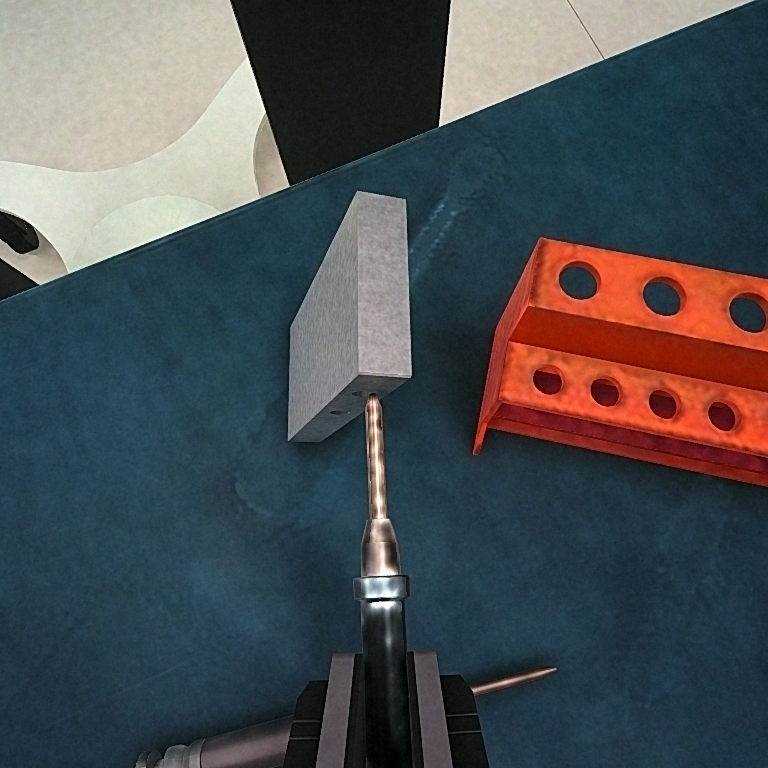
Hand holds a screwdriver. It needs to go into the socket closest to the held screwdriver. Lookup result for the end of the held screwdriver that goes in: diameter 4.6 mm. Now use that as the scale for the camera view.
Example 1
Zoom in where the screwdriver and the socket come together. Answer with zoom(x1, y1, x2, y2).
zoom(290, 320, 460, 490)
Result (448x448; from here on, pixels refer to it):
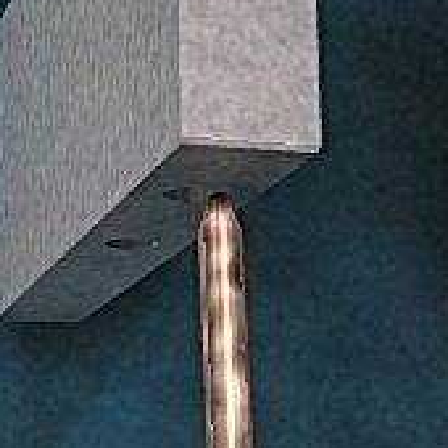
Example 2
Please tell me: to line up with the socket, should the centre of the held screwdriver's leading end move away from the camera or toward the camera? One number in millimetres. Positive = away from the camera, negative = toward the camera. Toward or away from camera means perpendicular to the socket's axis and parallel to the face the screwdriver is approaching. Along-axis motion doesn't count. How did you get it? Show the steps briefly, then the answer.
Leading end at (218, 196), socket at (192, 194)
Gap along the axis ≈ 1.7 mm
Pushed straight in, it lands at (218, 180)
Its miss has a component of 14.1 px toward the camera
Scale that way ≈ 2.24 px/mm
Offset = 14.1 / 2.24 = 6.3 mm
So: 6.3
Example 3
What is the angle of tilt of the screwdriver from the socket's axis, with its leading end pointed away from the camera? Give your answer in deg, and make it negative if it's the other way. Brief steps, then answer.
If it were straight, the screwdriver would be seen about 76° from end-on
It's seen about 71° from end-on
Its rear end leans 76 - 71 = 5° toward the camera, so its leading end points away from the camera
So: 5
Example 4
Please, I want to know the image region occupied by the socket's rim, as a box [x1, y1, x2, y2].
[162, 187, 221, 201]
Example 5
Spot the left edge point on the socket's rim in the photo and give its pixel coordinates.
(161, 195)
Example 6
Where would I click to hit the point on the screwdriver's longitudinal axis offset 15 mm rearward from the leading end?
(224, 335)
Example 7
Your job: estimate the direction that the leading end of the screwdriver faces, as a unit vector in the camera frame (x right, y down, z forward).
[-0.05, -0.94, 0.34]
